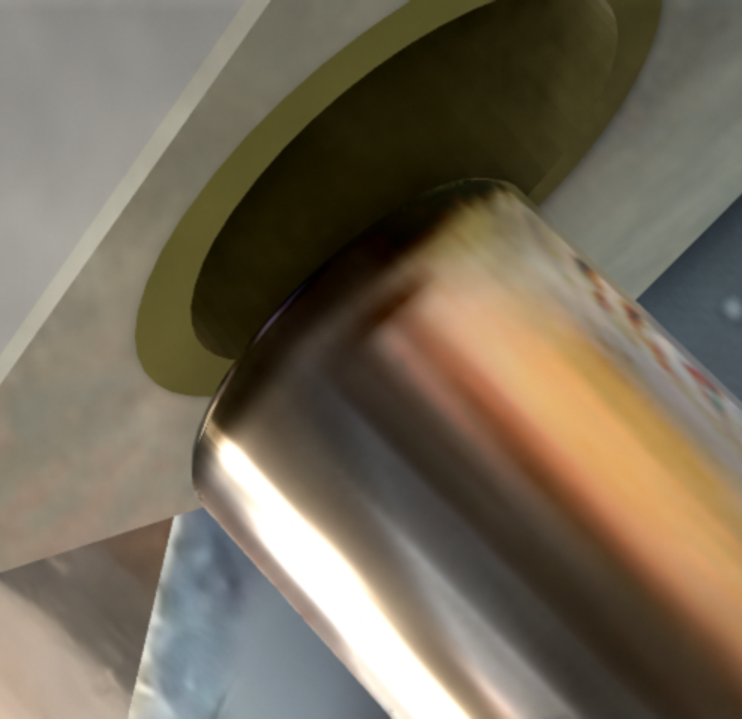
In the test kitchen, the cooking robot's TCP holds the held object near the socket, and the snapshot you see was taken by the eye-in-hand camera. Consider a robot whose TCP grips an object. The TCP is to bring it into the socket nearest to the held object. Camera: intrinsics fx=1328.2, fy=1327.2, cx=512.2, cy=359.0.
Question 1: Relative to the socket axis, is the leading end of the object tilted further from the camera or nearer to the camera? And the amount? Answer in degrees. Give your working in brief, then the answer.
If it were straight, the object would be seen about 72° from end-on
It's seen about 71° from end-on
Its back end leans 72 - 71 = 1° nearer to the camera, so its leading end points further from the camera
Answer: further, 1°

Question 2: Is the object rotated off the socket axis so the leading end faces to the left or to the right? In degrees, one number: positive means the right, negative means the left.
-7

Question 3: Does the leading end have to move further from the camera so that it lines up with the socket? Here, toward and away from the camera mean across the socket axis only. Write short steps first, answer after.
Leading end at (357, 340), socket at (414, 189)
Gap along the axis ≈ 2.6 mm
Pushed straight in, it lands at (333, 309)
Its miss has a component of 43.4 px further from the camera
Scale that way ≈ 6.04 px/mm
Offset = 43.4 / 6.04 = 7.2 mm
Answer: no

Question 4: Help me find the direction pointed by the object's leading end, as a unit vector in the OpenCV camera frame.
[-0.70, -0.67, 0.24]

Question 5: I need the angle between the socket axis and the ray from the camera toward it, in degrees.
68°

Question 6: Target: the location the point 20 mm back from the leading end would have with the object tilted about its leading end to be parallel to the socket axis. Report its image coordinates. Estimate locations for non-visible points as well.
(556, 597)

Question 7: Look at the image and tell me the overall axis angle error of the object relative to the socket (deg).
7°
